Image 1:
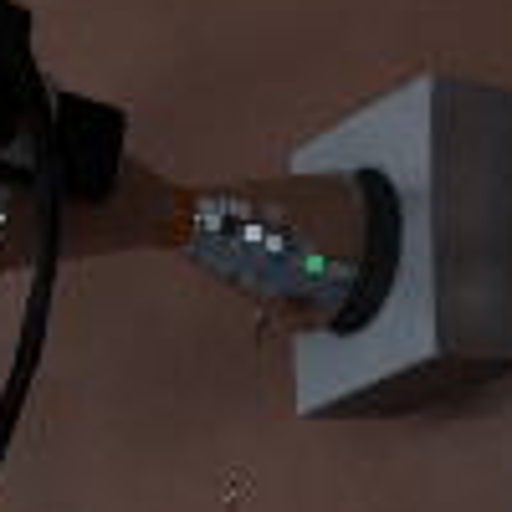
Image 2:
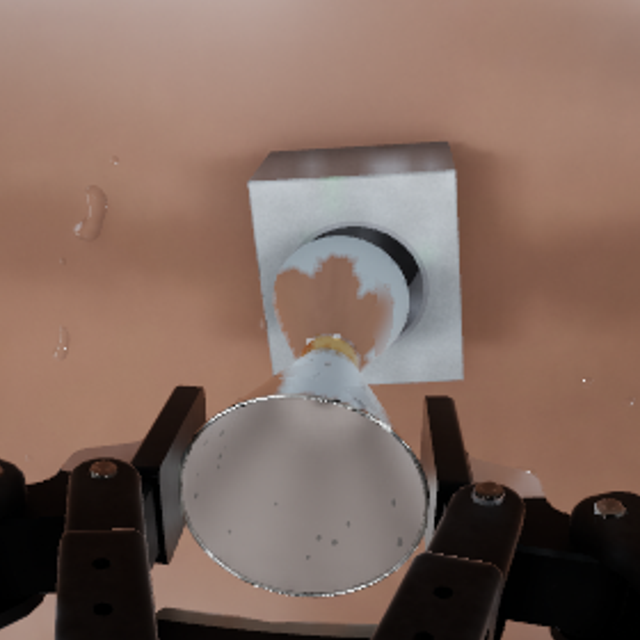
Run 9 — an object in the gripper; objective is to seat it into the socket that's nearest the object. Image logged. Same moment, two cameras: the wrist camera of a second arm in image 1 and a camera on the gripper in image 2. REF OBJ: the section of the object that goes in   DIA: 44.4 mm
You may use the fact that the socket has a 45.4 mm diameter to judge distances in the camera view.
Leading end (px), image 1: (319, 252)
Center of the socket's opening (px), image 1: (354, 251)
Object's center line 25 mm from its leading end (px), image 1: (252, 236)
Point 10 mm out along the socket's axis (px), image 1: (327, 248)
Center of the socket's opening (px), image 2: (356, 289)
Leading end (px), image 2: (340, 301)
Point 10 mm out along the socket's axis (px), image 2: (353, 302)
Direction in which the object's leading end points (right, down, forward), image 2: [0.02, -0.12, 0.99]
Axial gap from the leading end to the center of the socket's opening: 10.0 mm
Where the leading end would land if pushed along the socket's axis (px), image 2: (343, 289)
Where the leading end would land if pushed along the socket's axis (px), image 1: (345, 254)
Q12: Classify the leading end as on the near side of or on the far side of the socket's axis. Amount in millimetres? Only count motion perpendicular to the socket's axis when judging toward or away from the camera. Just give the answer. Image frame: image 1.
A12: 4.2 mm to the far side
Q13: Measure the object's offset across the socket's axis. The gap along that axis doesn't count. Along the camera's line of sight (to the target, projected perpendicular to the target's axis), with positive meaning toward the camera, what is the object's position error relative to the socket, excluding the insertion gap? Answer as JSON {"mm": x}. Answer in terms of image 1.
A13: {"mm": -4.2}
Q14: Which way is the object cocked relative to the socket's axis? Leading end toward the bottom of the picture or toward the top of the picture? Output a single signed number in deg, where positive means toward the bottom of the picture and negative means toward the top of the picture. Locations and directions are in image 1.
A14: 6
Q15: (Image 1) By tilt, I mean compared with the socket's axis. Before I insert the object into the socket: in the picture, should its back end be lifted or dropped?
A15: Dropped
